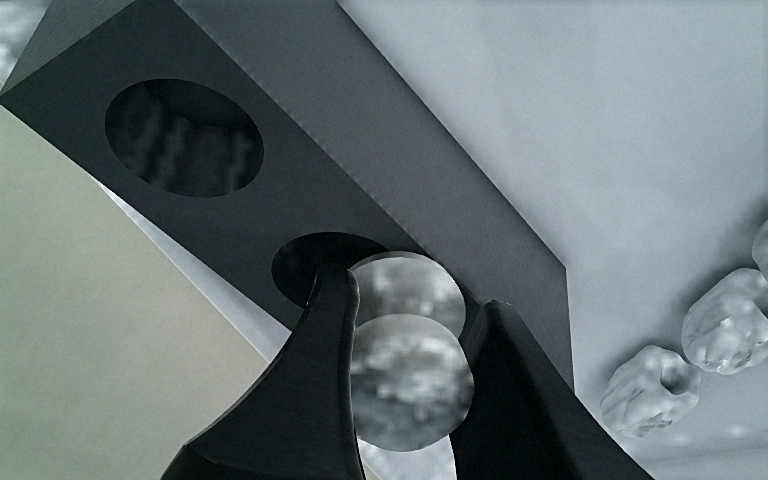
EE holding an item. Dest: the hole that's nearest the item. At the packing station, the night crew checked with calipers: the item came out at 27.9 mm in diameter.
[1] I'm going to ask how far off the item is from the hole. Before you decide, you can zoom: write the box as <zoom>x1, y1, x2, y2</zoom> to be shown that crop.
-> <zoom>210, 100, 590, 480</zoom>
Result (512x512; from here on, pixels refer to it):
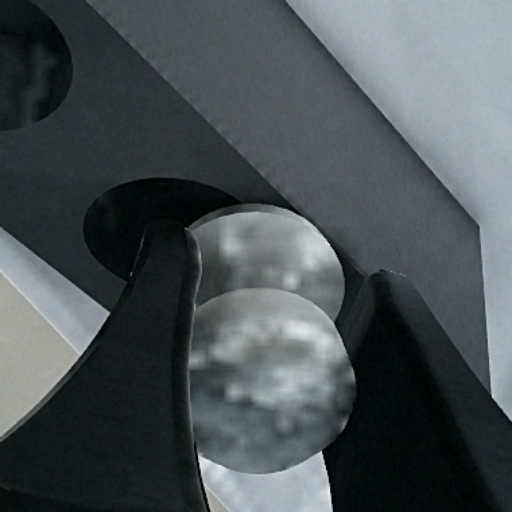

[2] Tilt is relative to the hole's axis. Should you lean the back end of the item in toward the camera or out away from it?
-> away

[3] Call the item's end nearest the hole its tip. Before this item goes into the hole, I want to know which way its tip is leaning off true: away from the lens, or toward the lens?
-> Away from the lens

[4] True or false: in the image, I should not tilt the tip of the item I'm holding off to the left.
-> True

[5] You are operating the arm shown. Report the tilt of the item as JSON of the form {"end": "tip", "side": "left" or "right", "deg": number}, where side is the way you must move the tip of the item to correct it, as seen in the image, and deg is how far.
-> {"end": "tip", "side": "right", "deg": 5}

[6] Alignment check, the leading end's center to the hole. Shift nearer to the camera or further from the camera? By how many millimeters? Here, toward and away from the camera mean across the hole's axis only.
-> 0.5 mm nearer

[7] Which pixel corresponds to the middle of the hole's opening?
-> (174, 239)

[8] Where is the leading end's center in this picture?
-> (250, 276)

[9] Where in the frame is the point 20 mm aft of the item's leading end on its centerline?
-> (256, 358)

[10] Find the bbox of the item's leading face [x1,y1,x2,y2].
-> [163, 201, 337, 345]

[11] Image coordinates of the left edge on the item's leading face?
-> (162, 270)

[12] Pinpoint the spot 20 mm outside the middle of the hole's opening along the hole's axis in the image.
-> (158, 347)

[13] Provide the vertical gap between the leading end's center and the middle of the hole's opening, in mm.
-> 5.0

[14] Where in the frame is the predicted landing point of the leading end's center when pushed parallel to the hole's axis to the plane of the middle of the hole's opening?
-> (252, 250)

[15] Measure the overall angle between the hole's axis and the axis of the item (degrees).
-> 19
